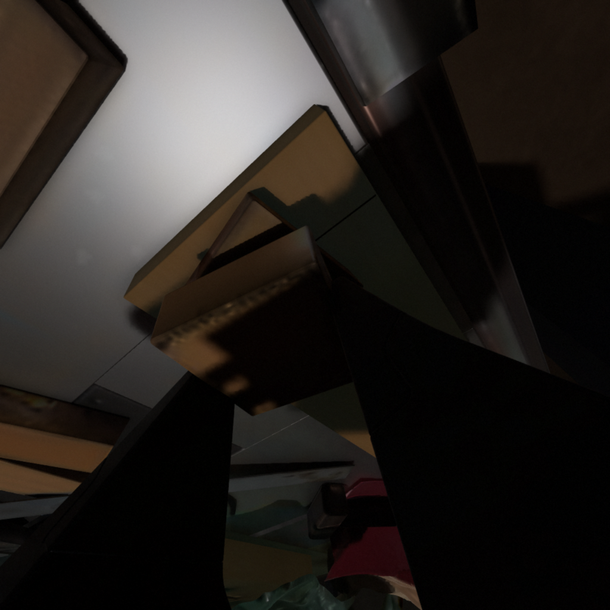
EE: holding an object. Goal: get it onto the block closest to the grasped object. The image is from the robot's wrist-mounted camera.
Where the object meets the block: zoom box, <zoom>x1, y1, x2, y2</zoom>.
<zoom>110, 190, 430, 510</zoom>
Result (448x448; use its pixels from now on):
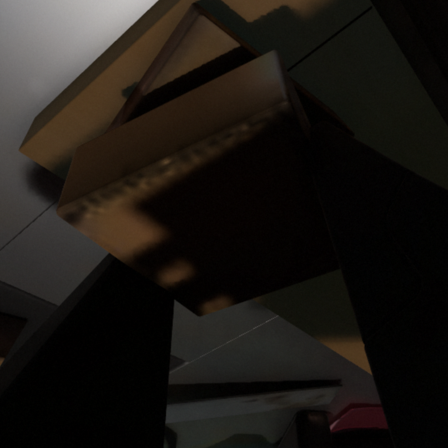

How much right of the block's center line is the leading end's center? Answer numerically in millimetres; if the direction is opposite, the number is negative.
0.0

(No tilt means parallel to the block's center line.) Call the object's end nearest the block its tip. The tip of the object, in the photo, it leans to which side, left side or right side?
left

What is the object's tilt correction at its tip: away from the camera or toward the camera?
The tip needs 2° away from the camera.

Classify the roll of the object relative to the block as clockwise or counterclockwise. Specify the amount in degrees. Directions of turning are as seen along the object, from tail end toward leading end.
clockwise, 26 degrees

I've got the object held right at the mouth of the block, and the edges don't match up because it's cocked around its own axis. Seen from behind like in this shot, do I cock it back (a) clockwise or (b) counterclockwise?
b

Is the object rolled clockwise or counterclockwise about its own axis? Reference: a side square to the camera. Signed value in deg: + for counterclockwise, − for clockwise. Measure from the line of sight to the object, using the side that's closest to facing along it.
27

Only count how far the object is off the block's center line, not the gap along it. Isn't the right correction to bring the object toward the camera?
Yes

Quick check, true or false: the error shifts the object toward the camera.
False

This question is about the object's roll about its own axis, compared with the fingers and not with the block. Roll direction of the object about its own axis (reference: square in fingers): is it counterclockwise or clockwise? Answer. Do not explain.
clockwise
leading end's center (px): (227, 176)
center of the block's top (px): (227, 149)
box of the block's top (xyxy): [95, 13, 357, 238]
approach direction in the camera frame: [-0.08, -0.59, 0.80]
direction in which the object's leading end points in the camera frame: [-0.11, -0.61, 0.78]
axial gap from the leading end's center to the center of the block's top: 9.2 mm
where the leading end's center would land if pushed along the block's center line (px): (227, 153)
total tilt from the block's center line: 2 degrees
